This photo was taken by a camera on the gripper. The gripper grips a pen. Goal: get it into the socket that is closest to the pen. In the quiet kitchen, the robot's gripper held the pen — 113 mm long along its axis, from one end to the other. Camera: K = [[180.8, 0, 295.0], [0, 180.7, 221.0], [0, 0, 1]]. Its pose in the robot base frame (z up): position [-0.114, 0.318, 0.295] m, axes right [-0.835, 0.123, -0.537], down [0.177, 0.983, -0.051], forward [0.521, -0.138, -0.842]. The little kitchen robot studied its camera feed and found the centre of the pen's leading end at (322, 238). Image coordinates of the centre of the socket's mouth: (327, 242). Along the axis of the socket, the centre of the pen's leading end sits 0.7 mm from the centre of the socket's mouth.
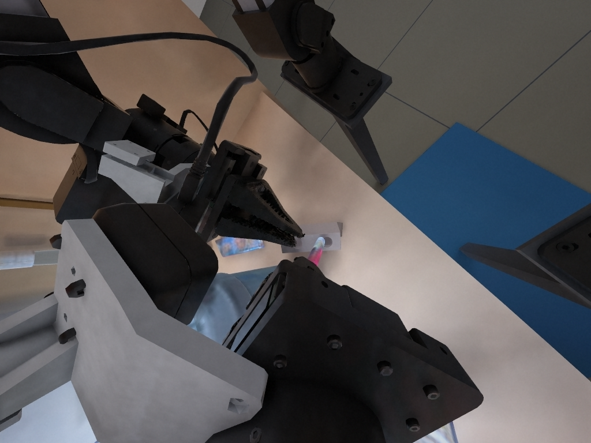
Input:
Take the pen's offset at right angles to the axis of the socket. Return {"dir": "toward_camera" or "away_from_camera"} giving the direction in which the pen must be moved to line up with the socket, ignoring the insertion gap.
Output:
{"dir": "away_from_camera"}

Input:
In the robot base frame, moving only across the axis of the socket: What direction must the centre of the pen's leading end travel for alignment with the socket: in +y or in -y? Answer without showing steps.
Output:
+y

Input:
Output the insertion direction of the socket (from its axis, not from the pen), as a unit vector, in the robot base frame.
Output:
[0.35, -0.43, -0.83]

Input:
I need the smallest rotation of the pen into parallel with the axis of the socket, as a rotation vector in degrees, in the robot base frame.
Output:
[-8, -7, 0]

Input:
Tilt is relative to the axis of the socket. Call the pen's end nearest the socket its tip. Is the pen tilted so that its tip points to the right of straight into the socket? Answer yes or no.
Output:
yes

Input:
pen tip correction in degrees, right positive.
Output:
-8.4

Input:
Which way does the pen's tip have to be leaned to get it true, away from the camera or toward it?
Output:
Toward

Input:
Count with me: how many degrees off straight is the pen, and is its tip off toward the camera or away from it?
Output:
7.3 degrees, away from the camera.

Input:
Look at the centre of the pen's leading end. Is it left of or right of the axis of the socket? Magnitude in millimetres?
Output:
Left, 5.9 mm

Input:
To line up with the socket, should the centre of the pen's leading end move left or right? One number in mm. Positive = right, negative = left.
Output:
5.9

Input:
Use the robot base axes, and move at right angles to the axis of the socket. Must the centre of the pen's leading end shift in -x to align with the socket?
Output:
Yes
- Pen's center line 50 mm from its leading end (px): (316, 252)
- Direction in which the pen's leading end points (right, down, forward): [0.26, -0.21, 0.94]
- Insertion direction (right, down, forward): [0.10, -0.32, 0.94]
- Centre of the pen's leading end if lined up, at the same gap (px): (327, 242)
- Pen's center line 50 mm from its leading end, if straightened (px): (323, 257)
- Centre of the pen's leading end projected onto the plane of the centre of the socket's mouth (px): (322, 238)
